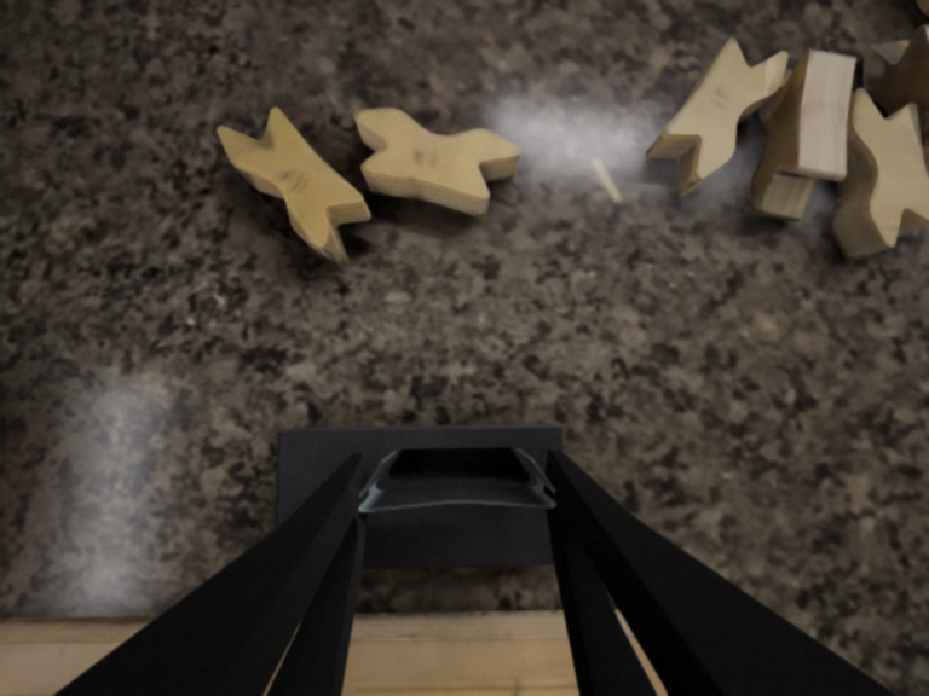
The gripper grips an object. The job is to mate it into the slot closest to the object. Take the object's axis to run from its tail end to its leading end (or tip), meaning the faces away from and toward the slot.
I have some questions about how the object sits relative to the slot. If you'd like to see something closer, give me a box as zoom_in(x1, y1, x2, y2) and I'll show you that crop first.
zoom_in(340, 240, 630, 530)
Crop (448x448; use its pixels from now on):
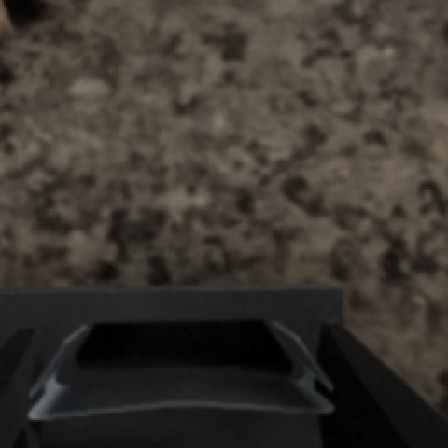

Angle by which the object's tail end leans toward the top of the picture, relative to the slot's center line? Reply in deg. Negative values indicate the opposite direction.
1.5

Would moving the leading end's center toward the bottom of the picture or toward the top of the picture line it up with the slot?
down

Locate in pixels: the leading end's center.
[180, 354]

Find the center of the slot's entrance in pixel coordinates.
[179, 350]

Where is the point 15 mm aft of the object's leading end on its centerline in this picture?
[181, 368]

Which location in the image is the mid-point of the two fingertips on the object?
[180, 353]

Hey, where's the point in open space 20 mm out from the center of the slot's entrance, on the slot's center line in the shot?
[180, 369]

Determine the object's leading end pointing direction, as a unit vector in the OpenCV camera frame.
[-0.03, 0.12, 0.99]

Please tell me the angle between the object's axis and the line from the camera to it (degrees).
8.3 degrees

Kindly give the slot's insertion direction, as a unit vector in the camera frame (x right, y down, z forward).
[-0.03, 0.10, 0.99]

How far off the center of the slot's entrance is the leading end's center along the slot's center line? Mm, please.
Can't tell exactly when looking along the axis: probably 12 to 28 mm. A look from the side would settle it.

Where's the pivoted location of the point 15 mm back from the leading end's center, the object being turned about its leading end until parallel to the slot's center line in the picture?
[181, 371]

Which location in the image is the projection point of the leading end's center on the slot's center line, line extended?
[180, 368]

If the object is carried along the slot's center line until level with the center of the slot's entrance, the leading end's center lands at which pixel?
[179, 338]
